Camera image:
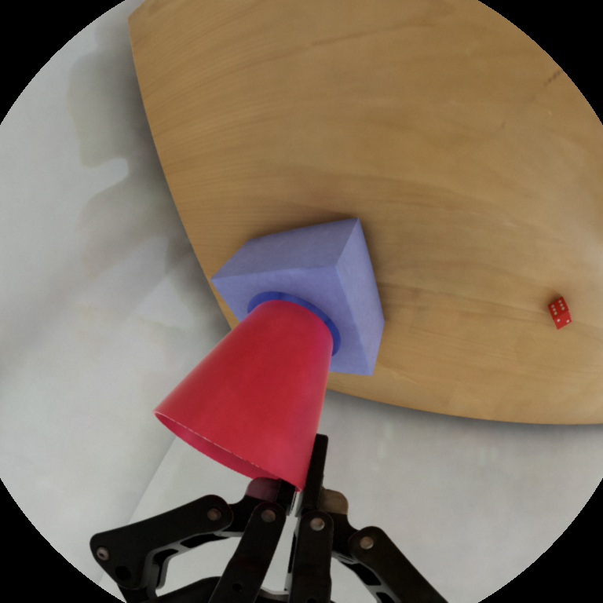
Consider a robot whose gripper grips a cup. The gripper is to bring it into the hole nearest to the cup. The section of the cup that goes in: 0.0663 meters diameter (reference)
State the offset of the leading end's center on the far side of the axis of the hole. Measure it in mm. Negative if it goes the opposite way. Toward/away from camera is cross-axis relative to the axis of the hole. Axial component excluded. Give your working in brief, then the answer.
Leading end at (290, 335), hole at (291, 330)
Gap along the axis ≈ 6.3 mm
Pushed straight in, it lands at (294, 328)
Its miss has a component of 2.9 px to the near side
Scale that way ≈ 0.82 px/mm
Offset = 2.9 / 0.82 = 3.5 mm
Answer: -3.5
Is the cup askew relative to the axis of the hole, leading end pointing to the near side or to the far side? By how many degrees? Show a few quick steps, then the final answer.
If it were straight, the cup would be seen about 59° from end-on
It's seen about 51° from end-on
Its tail end leans 59 - 51 = 8° to the near side, so its leading end points to the far side
Answer: far side, 8°
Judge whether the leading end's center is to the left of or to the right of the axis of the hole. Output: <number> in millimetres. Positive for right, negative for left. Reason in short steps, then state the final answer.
Leading end at (290, 335), hole at (291, 330)
Gap along the axis ≈ 6.3 mm
Pushed straight in, it lands at (294, 328)
Its miss has a component of 1.0 px right
Scale that way ≈ 1.53 px/mm
Offset = 1.0 / 1.53 = 0.7 mm
Answer: 0.7
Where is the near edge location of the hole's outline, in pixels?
(307, 301)
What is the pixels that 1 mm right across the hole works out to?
1.5
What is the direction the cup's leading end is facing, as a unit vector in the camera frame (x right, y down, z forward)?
[0.33, -0.60, 0.73]
